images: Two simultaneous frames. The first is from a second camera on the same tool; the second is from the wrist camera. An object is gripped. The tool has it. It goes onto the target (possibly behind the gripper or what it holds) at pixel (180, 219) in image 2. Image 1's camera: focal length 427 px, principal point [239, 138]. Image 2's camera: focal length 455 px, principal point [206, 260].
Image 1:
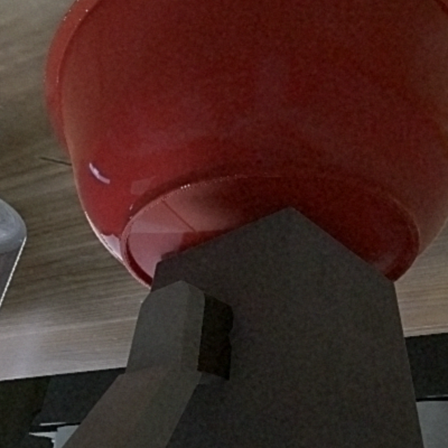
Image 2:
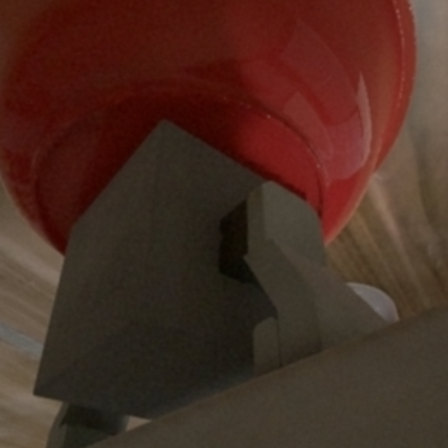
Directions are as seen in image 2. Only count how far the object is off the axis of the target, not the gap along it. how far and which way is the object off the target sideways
2.8 mm right
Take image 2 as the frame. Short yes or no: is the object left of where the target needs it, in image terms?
No
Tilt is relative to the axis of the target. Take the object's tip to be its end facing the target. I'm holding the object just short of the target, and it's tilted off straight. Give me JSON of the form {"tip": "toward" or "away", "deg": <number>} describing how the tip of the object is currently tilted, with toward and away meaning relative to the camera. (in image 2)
{"tip": "toward", "deg": 3.3}
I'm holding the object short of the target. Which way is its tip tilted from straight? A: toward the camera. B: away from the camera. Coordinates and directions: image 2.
A
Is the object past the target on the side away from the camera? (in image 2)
No
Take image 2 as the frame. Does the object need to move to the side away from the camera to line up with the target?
Yes
